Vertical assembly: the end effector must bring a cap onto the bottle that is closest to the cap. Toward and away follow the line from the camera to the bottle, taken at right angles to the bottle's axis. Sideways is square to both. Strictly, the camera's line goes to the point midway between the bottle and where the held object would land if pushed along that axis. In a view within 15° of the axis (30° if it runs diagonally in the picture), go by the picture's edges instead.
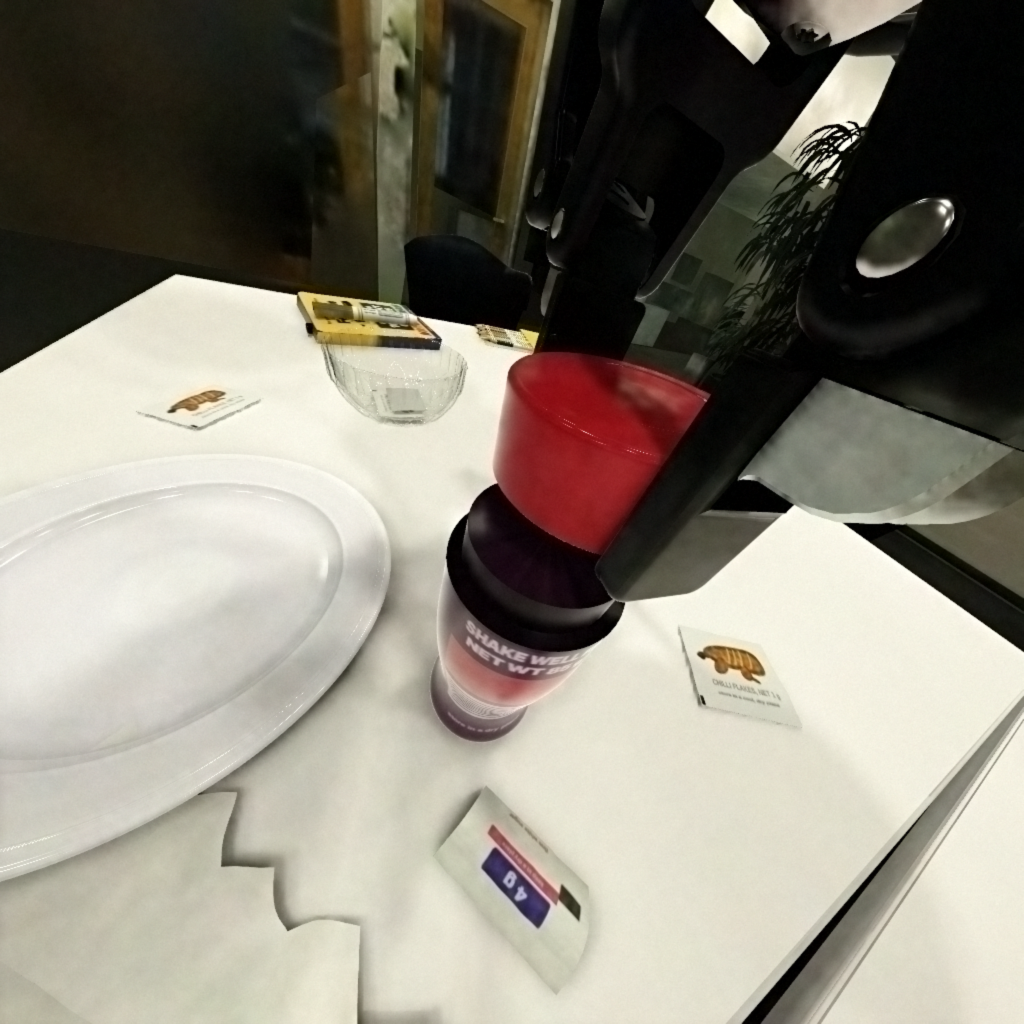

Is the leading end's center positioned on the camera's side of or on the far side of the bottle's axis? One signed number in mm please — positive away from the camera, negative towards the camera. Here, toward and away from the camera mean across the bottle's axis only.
8

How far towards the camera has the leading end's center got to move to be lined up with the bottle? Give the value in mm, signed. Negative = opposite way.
8
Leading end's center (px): (597, 478)
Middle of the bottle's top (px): (552, 531)
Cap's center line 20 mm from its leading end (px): (635, 394)
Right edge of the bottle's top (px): (633, 571)
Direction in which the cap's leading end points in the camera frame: [-0.18, 0.73, 0.66]

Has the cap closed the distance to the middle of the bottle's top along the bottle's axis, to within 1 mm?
No
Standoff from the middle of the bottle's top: 14 mm
